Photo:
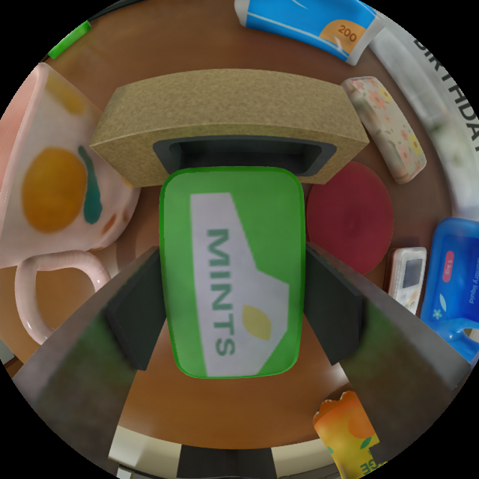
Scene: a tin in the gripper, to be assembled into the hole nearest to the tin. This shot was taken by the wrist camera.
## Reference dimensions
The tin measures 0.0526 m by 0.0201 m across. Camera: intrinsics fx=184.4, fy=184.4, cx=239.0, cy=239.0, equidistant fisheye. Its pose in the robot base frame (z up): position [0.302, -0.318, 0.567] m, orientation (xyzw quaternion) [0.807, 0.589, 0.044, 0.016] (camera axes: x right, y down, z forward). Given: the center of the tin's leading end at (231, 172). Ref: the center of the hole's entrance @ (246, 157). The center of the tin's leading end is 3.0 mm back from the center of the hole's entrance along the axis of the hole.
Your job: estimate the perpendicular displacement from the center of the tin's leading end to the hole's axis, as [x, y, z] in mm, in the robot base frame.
[0.2, 5.8, 6.1]
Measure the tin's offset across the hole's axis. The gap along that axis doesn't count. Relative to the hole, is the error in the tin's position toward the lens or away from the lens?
Away from the lens
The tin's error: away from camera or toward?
Away from the camera.
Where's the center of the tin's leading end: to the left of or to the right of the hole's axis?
Left
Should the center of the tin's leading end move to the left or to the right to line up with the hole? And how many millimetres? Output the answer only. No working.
Right, 6 mm
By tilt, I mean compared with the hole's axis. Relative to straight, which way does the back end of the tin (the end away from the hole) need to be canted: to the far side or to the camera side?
Camera side
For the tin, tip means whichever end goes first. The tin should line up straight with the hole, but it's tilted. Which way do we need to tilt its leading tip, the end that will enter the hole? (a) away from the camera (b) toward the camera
a
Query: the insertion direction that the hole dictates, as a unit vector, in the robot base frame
[-0.93, 0.28, -0.23]
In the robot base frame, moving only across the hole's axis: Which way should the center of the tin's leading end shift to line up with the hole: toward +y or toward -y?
+y
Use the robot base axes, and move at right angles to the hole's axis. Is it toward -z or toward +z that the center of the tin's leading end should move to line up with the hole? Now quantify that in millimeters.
+z, 6 mm
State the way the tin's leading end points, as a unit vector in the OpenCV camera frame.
[-0.02, -1.00, -0.02]
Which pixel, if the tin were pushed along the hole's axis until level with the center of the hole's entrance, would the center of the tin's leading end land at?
(231, 166)
